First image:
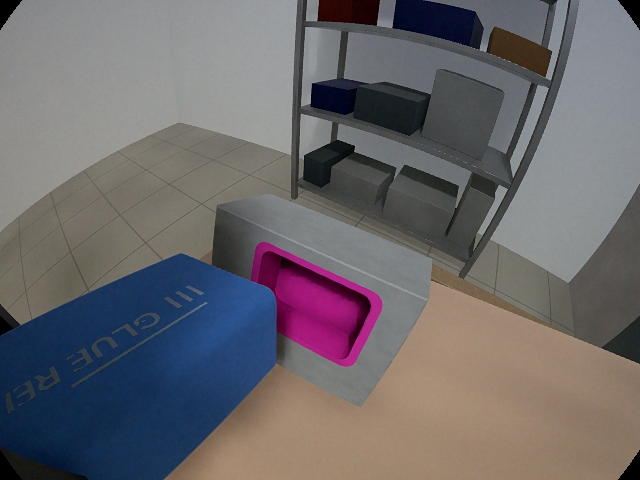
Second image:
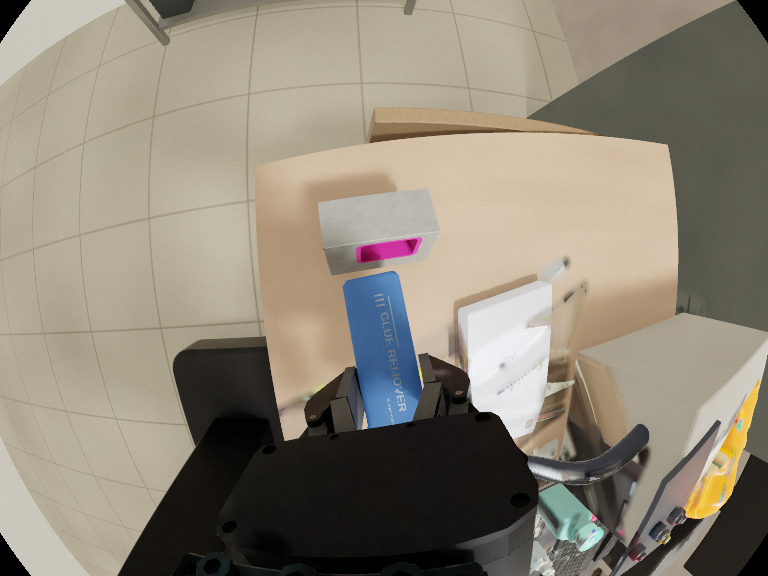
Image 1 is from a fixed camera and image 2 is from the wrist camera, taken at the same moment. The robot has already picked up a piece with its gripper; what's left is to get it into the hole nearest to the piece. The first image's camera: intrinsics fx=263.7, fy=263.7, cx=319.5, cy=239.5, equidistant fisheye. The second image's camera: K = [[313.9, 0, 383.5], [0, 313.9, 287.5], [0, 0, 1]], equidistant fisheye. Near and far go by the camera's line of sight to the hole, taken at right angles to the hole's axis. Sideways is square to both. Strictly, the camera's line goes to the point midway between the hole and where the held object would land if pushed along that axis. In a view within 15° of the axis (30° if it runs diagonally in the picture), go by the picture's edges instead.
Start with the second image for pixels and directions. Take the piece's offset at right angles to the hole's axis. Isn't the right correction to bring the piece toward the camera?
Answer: No
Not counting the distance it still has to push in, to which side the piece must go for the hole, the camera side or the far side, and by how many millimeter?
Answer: To the far side, 5.3 mm.
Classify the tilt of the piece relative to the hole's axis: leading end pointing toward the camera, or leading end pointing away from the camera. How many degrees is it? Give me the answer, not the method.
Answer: Toward, 1 degree
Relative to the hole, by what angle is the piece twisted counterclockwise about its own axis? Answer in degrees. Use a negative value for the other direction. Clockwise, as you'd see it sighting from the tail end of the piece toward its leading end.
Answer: 10
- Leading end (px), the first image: [228, 305]
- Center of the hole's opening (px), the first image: [304, 308]
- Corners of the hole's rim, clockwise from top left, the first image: [263, 247], [374, 299], [344, 362], [252, 312]
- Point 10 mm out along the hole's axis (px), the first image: [288, 324]
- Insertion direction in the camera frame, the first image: [0.41, -0.26, 0.87]
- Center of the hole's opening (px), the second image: [388, 250]
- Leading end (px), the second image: [371, 279]
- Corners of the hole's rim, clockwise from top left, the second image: [360, 246], [418, 238], [412, 254], [360, 262]
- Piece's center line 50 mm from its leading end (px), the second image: [386, 358]
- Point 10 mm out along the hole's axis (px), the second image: [391, 264]
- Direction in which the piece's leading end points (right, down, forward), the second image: [-0.19, -0.95, 0.24]
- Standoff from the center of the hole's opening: 19.2 mm
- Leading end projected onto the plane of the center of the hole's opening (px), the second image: [366, 252]
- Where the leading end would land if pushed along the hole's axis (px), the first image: [268, 278]
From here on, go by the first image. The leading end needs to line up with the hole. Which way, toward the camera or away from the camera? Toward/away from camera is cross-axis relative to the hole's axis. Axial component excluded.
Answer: Toward
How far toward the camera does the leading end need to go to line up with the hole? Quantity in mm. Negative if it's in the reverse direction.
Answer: 4.2
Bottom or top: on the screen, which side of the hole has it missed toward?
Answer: top
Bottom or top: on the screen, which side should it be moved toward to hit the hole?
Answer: bottom
